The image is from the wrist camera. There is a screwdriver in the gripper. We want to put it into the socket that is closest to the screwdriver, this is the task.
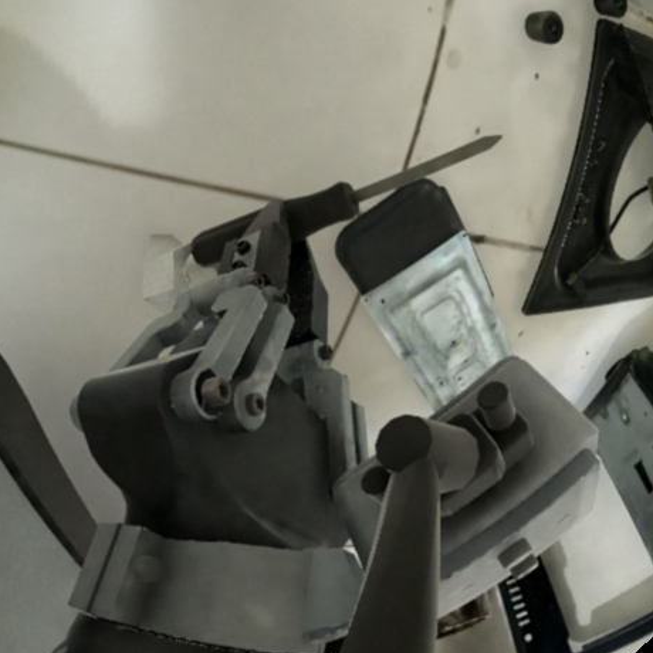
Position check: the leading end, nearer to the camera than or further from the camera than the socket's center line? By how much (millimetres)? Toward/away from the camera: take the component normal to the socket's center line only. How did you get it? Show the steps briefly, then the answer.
Leading end at (200, 252), socket at (200, 273)
Gap along the axis ≈ 2.4 mm
Pushed straight in, it lands at (197, 253)
Its miss has a component of 4.5 px further from the camera
Scale that way ≈ 1.6 px/mm
Offset = 4.5 / 1.6 = 2.8 mm
So: Further, 2.8 mm
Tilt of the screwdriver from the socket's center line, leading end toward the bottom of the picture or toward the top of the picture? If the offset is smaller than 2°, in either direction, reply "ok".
Up
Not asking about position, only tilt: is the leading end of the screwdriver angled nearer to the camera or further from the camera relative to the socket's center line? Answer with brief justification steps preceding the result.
Leading end at (200, 252)
50 mm back along its center line: (288, 222)
If it were straight, that would be at (275, 219)
The difference has a component of 12.7 px further from the camera
At about 1.52 px/mm, that's 12.7 / 1.52 = 8.4 mm
Its tail end leans asin(8.4 / 50) = 10° that way, so its leading end points nearer to the camera
So: Nearer
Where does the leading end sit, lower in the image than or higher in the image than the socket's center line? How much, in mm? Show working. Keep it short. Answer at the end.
Leading end at (200, 252), socket at (200, 273)
Gap along the axis ≈ 2.4 mm
Pushed straight in, it lands at (197, 253)
Its miss has a component of 19.4 px toward the top of the picture
Scale that way ≈ 2.07 px/mm
Offset = 19.4 / 2.07 = 9.4 mm
So: Higher, 9.4 mm
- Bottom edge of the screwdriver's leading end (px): (206, 268)
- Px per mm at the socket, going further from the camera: 1.6
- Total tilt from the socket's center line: 10°
